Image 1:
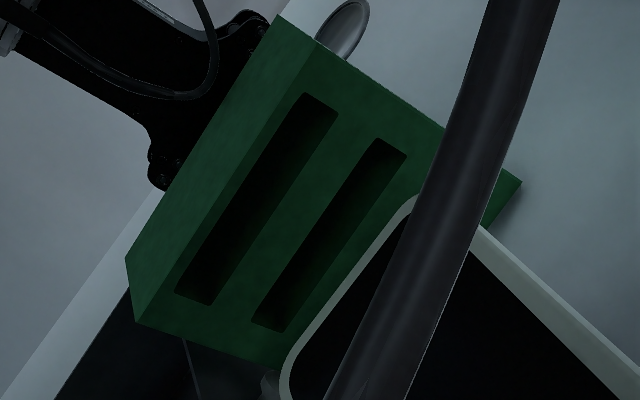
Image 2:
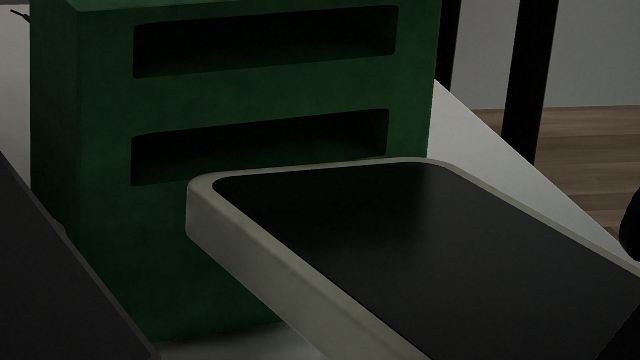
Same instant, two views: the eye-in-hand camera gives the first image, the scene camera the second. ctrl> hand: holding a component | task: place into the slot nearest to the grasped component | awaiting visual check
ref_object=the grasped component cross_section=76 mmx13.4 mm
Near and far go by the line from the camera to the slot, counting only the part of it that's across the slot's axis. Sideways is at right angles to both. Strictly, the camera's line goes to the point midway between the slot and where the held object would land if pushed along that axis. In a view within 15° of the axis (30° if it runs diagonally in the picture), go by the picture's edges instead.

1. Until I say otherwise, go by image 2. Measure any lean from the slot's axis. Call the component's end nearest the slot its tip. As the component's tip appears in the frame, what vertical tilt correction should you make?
Tip tilted up
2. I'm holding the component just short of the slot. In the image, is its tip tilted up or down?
Down
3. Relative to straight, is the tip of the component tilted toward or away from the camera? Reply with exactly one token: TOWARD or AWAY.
AWAY
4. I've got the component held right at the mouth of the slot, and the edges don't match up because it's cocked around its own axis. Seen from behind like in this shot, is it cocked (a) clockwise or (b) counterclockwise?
a
